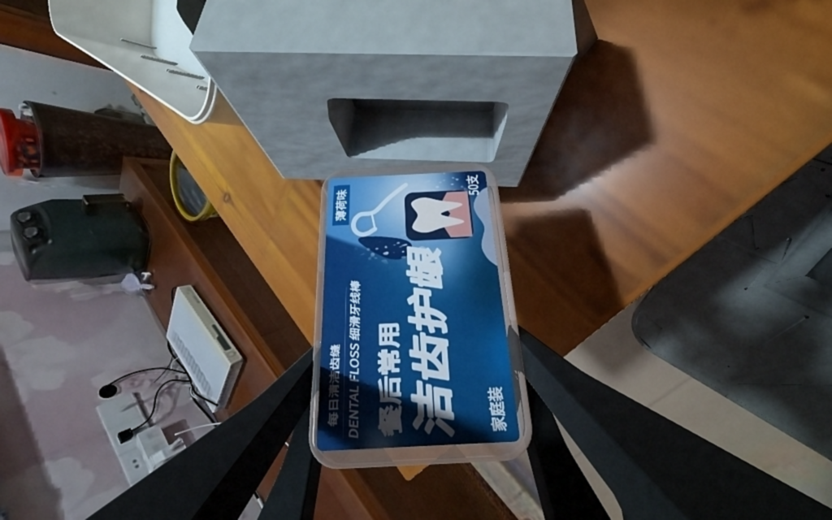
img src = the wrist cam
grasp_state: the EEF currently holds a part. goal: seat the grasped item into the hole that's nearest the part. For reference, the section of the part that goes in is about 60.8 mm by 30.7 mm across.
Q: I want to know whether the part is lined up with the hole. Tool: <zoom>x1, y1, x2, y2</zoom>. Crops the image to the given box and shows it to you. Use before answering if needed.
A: <zoom>110, 30, 600, 520</zoom>
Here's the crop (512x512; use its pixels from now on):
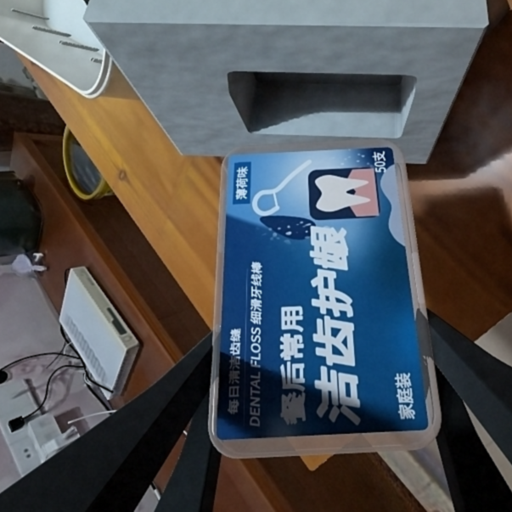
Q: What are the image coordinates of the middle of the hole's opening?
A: (320, 108)
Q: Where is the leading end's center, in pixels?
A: (312, 163)
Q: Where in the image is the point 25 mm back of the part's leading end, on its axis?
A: (316, 227)
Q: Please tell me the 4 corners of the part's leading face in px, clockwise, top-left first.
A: (231, 143), (390, 133), (378, 179), (250, 186)
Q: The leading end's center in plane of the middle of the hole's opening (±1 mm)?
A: No
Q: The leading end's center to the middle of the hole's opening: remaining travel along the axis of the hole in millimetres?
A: 18.2 mm
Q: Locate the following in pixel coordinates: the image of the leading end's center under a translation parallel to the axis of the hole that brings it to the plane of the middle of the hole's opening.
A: (316, 120)
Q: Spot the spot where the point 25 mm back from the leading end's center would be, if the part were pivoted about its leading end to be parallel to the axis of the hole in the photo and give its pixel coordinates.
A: (307, 227)
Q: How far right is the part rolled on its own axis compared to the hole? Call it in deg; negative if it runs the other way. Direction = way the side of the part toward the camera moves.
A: 1
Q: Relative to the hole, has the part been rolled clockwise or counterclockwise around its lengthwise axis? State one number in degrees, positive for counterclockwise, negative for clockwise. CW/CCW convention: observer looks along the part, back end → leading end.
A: -1
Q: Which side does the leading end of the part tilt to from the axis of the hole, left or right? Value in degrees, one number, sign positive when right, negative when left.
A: -7
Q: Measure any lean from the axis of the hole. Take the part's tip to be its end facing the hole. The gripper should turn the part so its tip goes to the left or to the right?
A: So the tip goes to the right.
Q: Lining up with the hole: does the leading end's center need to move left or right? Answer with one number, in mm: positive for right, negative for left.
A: 1.4
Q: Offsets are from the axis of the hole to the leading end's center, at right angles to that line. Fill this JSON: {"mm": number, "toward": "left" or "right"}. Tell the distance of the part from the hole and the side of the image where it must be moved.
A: {"mm": 1.4, "toward": "right"}
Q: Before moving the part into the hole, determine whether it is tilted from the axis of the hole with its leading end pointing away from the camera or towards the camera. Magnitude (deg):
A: 1 degree away
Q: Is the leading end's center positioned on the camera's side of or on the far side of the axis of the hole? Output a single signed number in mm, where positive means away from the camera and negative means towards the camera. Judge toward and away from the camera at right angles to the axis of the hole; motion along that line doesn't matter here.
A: 7.4
